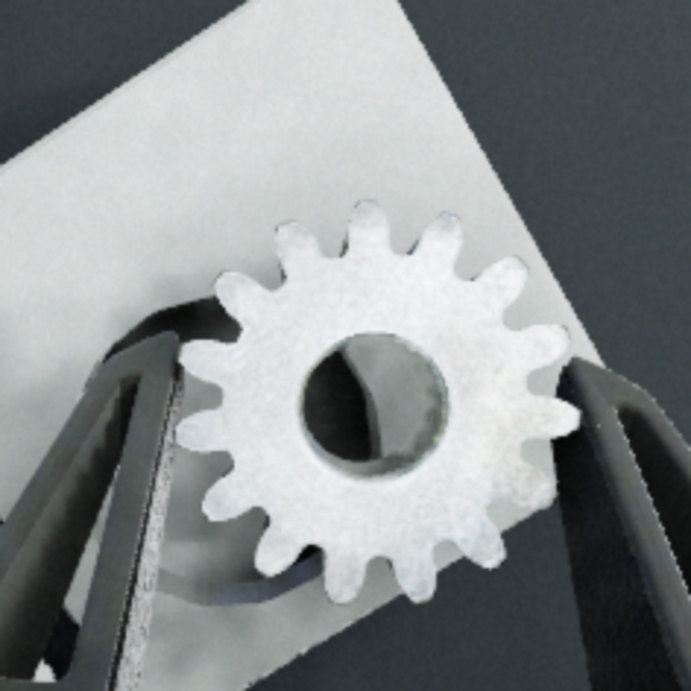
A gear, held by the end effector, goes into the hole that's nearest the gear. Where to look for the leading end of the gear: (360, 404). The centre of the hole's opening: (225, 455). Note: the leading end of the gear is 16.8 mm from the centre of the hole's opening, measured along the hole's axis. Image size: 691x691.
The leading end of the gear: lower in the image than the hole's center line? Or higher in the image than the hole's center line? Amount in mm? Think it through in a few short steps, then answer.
Leading end at (360, 404), hole at (225, 455)
Gap along the axis ≈ 16.8 mm
Pushed straight in, it lands at (344, 390)
Its miss has a component of 64.9 px up in the image
Scale that way ≈ 6.87 px/mm
Offset = 64.9 / 6.87 = 9.4 mm
So: Higher, 9.4 mm
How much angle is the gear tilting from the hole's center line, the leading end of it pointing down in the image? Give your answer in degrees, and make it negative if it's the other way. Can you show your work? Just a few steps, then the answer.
Leading end at (360, 404)
20 mm back along its center line: (370, 406)
If it were straight, that would be at (385, 425)
The difference has a component of 19.6 px up in the image
At about 9.16 px/mm, that's 19.6 / 9.16 = 2.1 mm
Its back end leans asin(2.1 / 20) = 6° that way, so its leading end points down in the image
So: +6
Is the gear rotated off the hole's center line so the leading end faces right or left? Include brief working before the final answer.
Leading end at (360, 404)
20 mm back along its center line: (370, 406)
If it were straight, that would be at (385, 425)
The difference has a component of 14.5 px left
At about 9.19 px/mm, that's 14.5 / 9.19 = 1.6 mm
Its back end leans asin(1.6 / 20) = 5° that way, so its leading end points right
So: Right
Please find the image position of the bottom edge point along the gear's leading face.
(358, 568)
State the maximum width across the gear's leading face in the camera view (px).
331 px
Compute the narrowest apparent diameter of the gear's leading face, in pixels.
327 px
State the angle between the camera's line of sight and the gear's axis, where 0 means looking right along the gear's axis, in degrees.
3°
